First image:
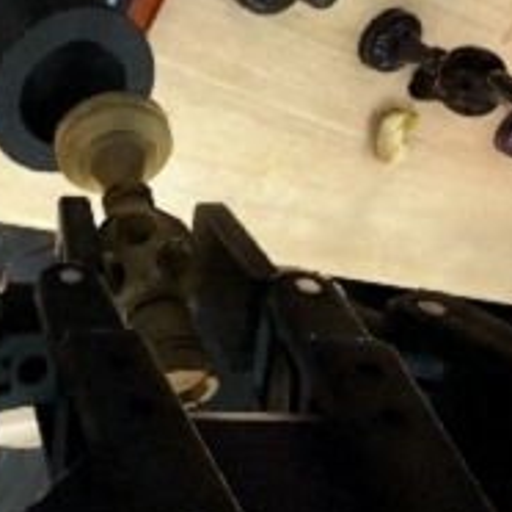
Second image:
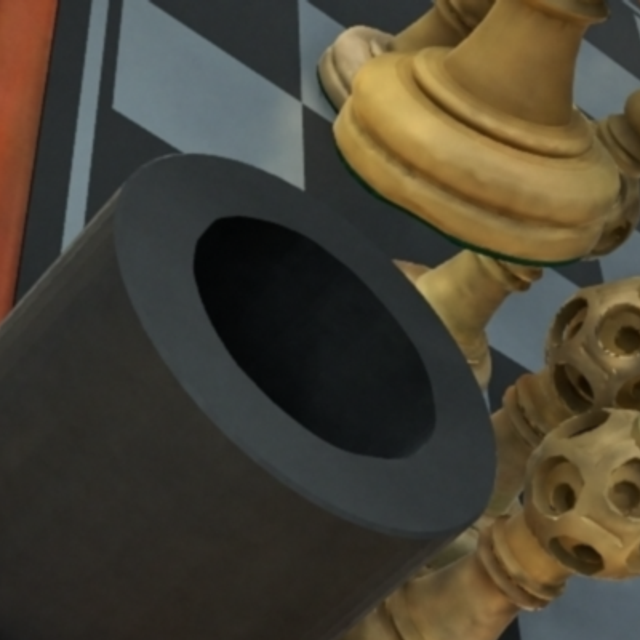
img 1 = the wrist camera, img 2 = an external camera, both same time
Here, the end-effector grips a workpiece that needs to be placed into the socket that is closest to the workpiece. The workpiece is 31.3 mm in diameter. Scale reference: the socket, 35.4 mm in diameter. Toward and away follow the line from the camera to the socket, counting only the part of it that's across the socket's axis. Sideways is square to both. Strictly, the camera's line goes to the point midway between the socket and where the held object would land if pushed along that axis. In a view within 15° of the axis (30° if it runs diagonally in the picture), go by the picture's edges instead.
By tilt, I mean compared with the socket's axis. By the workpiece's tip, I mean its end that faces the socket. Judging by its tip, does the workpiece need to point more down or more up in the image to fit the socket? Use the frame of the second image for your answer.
up

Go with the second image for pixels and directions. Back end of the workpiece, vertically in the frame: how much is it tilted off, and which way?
19°, up

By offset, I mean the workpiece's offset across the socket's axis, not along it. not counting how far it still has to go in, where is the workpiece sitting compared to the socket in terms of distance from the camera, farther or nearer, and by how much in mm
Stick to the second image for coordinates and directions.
farther, 0.7 mm

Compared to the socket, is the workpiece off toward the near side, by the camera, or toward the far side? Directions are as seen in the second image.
Toward the far side, 0.7 mm.
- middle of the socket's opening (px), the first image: [74, 94]
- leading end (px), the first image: [110, 133]
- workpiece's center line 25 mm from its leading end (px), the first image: [128, 200]
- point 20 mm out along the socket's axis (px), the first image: [104, 126]
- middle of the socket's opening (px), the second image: [318, 334]
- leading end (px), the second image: [462, 190]
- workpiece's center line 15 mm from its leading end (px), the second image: [518, 69]
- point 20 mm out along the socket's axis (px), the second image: [432, 222]
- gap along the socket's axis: 24.9 mm
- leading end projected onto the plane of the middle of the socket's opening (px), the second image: [320, 332]
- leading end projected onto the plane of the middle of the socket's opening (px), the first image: [72, 93]
